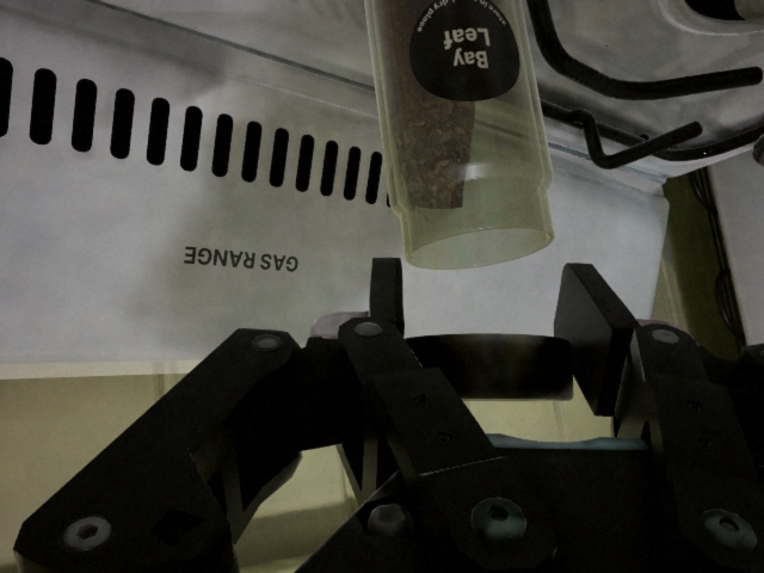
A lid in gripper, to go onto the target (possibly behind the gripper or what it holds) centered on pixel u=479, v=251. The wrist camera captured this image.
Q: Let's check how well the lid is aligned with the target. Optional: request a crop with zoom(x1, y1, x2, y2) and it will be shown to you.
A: zoom(330, 180, 640, 490)
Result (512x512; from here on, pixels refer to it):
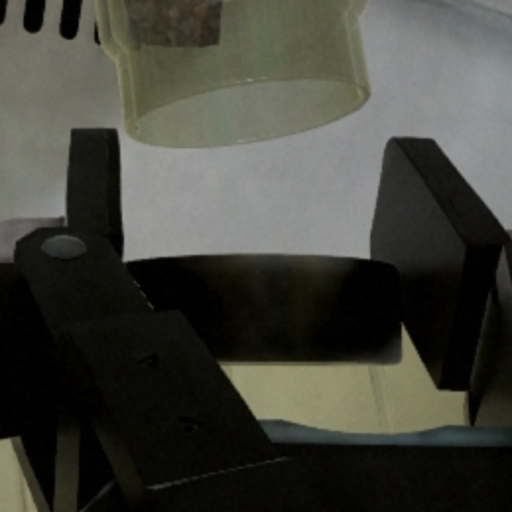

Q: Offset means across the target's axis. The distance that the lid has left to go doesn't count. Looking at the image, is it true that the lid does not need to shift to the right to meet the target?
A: No

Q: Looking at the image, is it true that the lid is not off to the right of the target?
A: Yes

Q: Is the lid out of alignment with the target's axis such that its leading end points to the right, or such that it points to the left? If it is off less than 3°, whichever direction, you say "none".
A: Right

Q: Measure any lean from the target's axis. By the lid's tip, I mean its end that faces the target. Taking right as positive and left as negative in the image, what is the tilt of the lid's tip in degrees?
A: 7.3°
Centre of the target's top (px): [247, 117]
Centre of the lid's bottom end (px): [248, 269]
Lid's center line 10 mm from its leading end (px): [249, 336]
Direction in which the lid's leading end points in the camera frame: [0.01, -0.98, 0.18]
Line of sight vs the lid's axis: 84.4°
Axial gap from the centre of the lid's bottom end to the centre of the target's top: 23 mm
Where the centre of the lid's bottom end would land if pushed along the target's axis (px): [227, 121]
